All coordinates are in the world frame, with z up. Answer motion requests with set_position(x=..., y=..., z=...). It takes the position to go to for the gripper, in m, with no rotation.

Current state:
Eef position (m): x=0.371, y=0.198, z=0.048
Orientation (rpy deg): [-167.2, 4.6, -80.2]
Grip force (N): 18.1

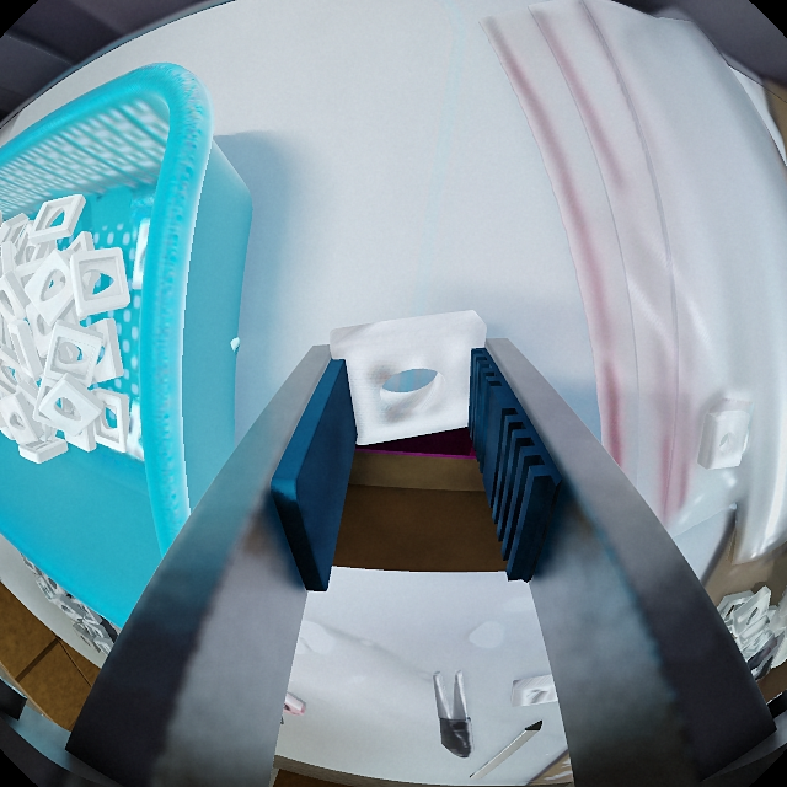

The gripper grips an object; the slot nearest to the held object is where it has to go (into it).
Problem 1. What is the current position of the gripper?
x=0.371, y=0.198, z=0.048
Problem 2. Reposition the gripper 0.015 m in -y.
set_position(x=0.371, y=0.183, z=0.048)
